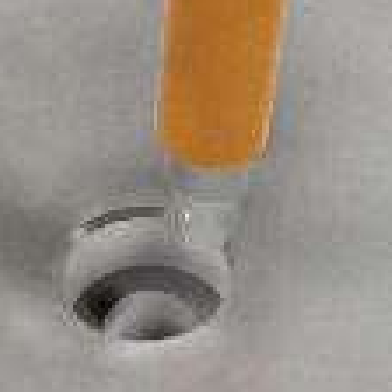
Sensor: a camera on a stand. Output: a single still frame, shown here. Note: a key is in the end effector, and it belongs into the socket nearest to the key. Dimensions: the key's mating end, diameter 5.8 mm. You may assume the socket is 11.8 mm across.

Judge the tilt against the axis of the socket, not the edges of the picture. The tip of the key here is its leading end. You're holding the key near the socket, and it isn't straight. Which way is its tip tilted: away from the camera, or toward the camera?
toward
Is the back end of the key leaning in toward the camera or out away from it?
away
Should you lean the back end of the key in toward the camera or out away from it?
toward
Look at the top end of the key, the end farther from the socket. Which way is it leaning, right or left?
Right
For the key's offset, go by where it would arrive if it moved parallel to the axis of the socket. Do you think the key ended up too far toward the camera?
No
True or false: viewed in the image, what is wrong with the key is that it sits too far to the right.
True
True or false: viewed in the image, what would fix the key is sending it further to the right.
False
